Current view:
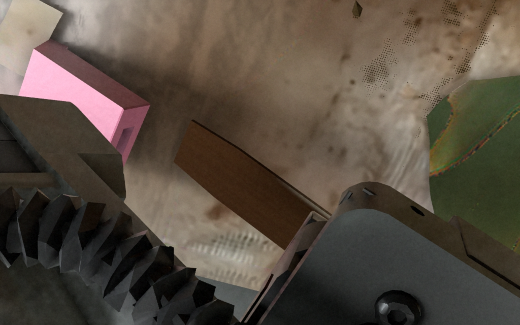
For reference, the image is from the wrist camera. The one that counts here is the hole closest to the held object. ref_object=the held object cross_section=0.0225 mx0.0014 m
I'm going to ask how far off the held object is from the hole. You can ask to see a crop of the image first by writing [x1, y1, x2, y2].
[80, 0, 360, 280]
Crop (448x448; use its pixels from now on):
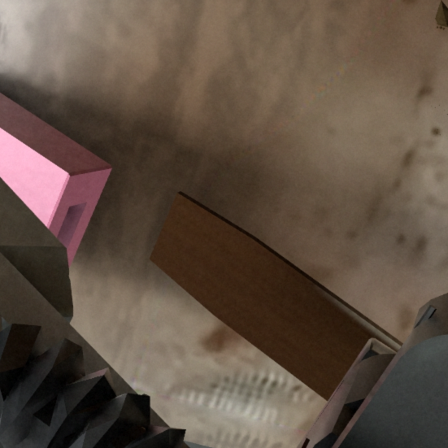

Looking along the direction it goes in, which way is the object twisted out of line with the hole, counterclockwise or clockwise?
It's twisted 10° counterclockwise out of line.

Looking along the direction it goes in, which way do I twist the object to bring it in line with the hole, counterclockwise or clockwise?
Twist it 10° clockwise.

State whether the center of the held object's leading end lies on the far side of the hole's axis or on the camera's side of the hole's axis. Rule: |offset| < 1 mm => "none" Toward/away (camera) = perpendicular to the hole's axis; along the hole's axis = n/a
Camera's side

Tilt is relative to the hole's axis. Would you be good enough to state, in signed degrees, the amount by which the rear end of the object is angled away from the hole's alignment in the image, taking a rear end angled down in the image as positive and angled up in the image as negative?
+3°

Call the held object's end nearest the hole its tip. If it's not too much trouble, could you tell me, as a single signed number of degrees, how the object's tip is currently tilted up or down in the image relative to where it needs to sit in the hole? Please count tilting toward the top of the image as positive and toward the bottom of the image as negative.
+3°

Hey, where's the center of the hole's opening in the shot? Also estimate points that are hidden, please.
(57, 254)

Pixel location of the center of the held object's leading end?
(164, 225)

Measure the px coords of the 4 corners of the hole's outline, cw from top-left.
(69, 206), (87, 202), (45, 299), (27, 306)

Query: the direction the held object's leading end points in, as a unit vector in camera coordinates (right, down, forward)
[-0.79, -0.57, 0.22]

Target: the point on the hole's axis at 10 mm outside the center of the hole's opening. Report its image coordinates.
(90, 277)

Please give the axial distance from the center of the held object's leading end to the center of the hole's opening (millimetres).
19.6 mm

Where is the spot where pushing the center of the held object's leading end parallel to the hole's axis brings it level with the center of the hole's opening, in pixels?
(96, 180)

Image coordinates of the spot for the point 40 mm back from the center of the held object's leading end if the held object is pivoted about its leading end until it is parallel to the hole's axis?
(311, 323)
